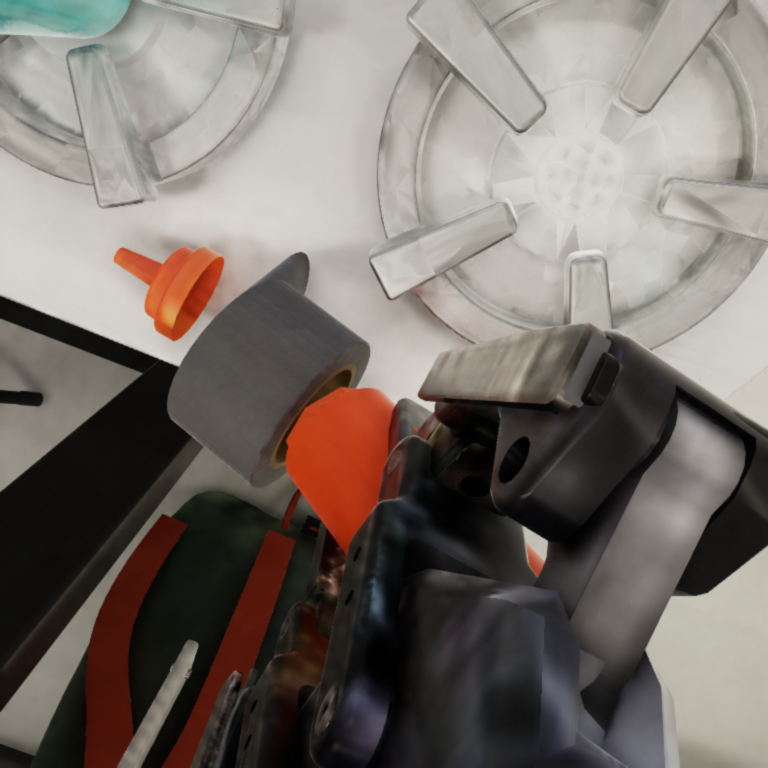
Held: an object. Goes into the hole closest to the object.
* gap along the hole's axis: 10.4 mm
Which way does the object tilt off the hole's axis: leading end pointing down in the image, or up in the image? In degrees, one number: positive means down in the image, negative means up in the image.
-11
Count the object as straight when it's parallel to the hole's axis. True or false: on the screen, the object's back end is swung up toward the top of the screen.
False
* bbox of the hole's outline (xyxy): [275, 369, 351, 463]
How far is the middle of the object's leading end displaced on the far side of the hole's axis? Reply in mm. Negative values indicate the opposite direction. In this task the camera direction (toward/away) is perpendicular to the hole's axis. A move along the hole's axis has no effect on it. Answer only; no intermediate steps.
-19.5
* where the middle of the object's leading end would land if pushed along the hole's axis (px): (304, 405)
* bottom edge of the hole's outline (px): (277, 462)
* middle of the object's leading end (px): (332, 426)
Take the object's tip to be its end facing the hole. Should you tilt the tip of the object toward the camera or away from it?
toward
